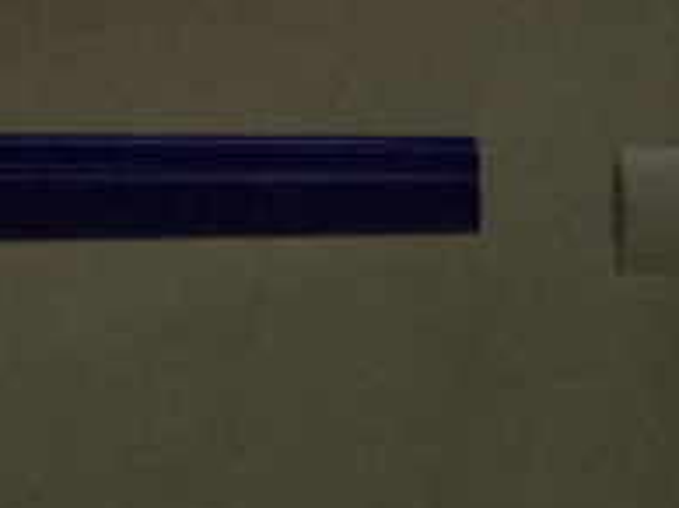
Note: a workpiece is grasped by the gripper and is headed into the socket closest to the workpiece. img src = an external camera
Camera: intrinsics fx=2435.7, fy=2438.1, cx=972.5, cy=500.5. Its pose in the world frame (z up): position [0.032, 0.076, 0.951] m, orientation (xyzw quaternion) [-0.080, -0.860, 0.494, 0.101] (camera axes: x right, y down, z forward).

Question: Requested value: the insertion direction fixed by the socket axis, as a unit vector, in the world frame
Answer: [-1.00, 0.00, -0.01]
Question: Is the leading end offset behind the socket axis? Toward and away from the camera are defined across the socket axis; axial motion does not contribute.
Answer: No
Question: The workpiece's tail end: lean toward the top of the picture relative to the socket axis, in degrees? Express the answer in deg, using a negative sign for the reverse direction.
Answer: -1
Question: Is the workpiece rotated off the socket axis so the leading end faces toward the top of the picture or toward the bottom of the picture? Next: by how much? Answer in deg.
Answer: 1° up
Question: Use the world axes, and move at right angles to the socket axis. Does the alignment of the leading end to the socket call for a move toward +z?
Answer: No
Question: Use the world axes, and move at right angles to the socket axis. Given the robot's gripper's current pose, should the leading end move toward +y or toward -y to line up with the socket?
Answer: -y
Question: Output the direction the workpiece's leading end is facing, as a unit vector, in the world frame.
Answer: [-1.00, -0.01, 0.00]
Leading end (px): (477, 185)
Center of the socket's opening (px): (618, 213)
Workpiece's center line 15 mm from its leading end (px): (219, 187)
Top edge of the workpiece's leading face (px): (475, 135)
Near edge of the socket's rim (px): (625, 213)
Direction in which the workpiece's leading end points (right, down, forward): [0.97, -0.04, 0.26]
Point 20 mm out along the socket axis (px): (289, 213)
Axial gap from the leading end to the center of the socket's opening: 8.9 mm
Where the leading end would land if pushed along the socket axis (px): (624, 185)
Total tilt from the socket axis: 1°
